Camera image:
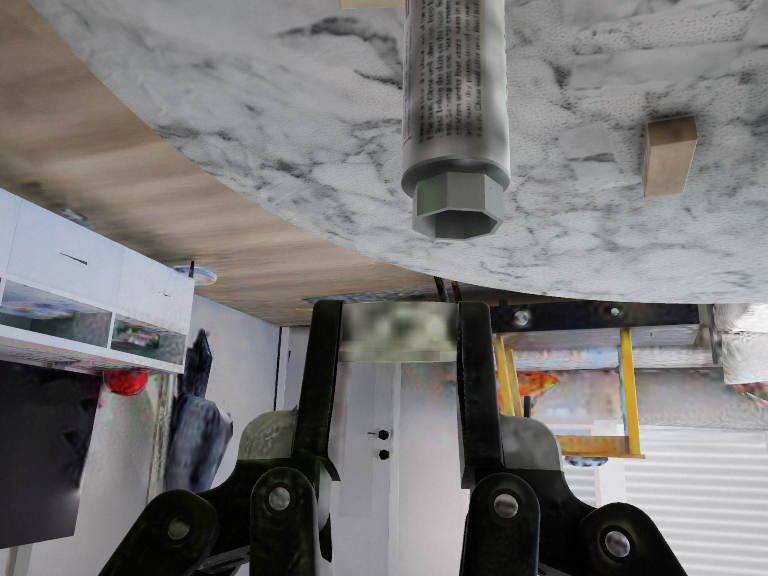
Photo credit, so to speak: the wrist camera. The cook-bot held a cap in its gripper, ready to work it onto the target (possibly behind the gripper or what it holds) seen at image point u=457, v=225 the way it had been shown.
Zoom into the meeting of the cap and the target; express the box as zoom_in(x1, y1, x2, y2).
zoom_in(210, 60, 600, 450)
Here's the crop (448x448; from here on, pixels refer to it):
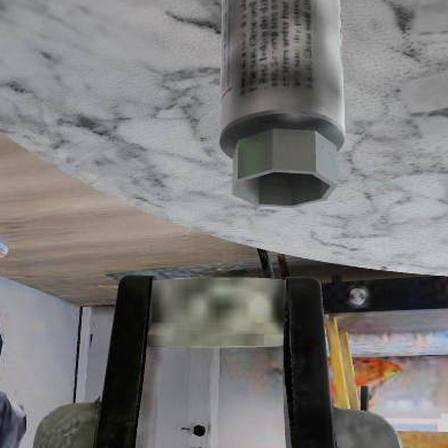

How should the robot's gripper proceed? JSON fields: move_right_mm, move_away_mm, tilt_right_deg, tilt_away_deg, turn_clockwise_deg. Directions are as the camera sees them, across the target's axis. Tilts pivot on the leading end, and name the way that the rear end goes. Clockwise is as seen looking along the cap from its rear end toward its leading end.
{"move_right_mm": 14.0, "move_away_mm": 7.3, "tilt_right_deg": -1, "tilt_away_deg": -10, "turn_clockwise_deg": 0}
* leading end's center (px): (217, 281)
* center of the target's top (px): (283, 190)
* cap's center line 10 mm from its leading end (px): (217, 330)
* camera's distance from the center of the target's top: 14.8 cm
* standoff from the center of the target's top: 23.0 mm
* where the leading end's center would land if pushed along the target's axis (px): (220, 177)
